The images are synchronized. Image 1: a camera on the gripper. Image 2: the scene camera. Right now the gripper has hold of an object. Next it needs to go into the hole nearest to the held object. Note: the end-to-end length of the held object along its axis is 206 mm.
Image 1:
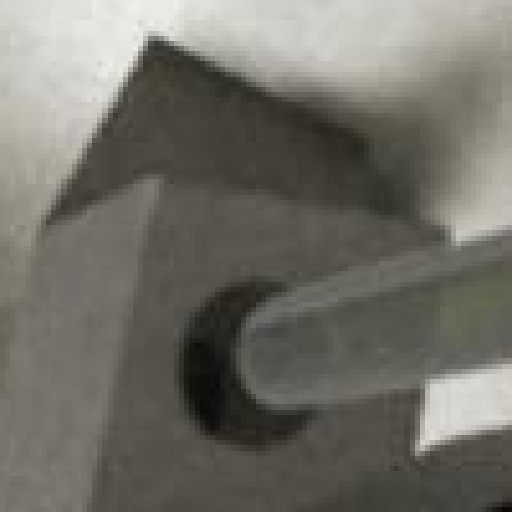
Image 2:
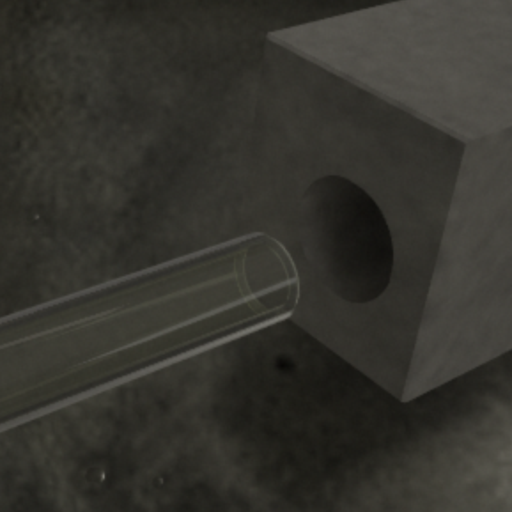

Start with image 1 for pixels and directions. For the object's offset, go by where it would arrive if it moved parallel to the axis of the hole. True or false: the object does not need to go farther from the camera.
False
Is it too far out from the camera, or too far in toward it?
Too far in toward the camera, 1.7 mm.
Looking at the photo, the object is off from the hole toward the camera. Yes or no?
Yes
